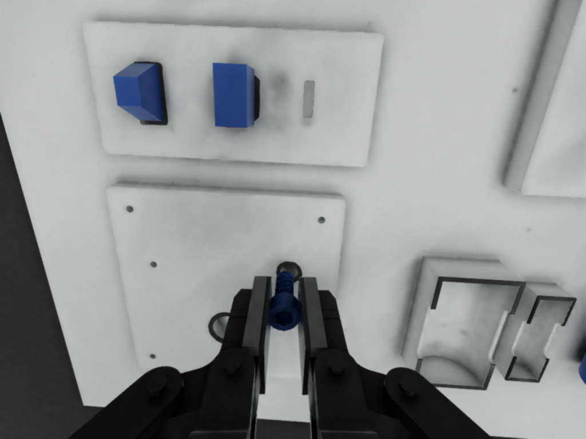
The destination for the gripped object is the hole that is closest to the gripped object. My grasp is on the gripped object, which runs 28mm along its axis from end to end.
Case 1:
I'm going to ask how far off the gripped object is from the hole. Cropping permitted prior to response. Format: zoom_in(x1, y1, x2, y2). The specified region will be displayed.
zoom_in(240, 230, 340, 330)
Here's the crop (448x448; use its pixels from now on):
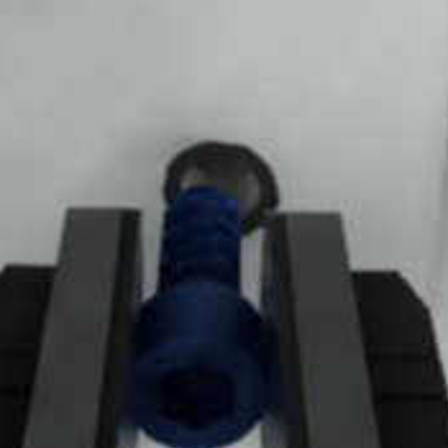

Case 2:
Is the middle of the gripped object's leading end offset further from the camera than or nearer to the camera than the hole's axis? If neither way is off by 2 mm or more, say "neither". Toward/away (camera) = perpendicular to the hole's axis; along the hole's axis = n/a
neither

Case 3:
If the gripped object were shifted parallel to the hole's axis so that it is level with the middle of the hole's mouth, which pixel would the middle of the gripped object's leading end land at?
(206, 178)

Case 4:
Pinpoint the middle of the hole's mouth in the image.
(220, 191)

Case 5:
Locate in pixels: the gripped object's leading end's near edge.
(205, 182)

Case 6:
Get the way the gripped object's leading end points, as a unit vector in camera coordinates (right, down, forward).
[-0.02, -0.38, 0.93]

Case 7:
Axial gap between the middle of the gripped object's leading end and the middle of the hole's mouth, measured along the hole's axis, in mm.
8 mm

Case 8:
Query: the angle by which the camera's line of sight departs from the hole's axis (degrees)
30.9°

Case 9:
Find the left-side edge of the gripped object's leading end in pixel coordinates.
(163, 212)

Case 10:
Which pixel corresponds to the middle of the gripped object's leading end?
(201, 215)

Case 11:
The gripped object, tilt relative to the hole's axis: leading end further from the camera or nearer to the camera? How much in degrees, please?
nearer, 0.9°

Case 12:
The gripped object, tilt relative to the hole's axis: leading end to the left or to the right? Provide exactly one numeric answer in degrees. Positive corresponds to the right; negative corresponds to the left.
-3.5

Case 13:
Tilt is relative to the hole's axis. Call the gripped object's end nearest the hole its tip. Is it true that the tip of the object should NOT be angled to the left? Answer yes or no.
yes
